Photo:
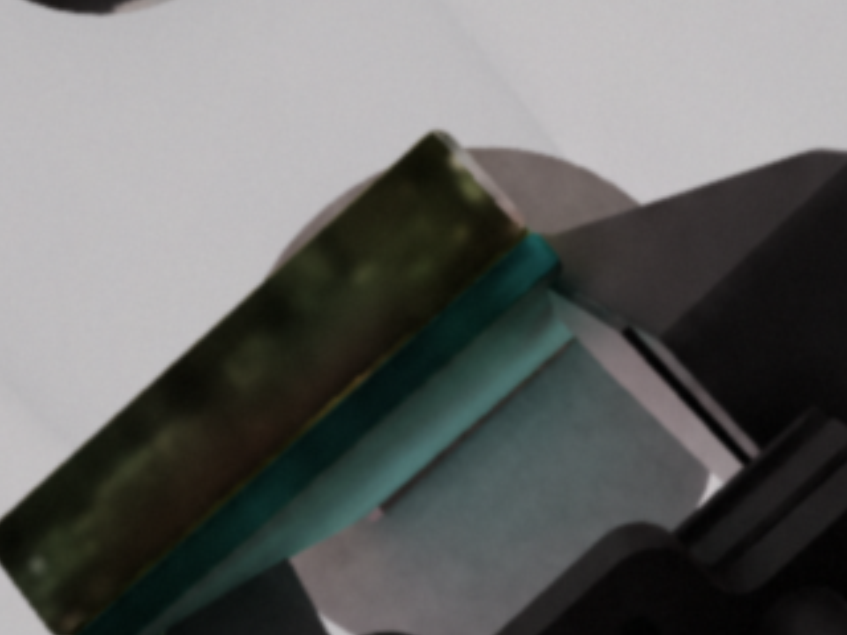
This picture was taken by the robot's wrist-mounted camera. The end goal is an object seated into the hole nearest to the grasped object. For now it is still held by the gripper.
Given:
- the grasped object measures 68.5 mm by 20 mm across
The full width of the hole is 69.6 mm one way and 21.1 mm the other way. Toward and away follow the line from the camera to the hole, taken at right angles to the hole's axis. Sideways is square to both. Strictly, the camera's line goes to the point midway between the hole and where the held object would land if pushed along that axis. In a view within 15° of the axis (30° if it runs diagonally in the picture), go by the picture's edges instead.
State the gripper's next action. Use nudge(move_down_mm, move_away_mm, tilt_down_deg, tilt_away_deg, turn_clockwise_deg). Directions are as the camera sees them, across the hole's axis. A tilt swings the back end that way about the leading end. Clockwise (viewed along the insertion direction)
nudge(0.0, -0.3, -6, 11, -1)

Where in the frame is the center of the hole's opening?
[456, 388]

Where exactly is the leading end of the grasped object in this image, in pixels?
[450, 385]

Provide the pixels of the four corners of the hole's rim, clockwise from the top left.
[321, 453], [538, 256], [598, 320], [372, 523]

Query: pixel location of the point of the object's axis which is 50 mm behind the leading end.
[397, 391]

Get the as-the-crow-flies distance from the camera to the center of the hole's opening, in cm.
20.8 cm

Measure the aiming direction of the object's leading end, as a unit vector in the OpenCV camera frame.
[0.13, 0.05, 0.99]

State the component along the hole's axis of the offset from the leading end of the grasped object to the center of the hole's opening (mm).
3.5 mm

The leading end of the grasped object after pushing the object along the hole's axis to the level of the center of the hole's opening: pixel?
[455, 388]
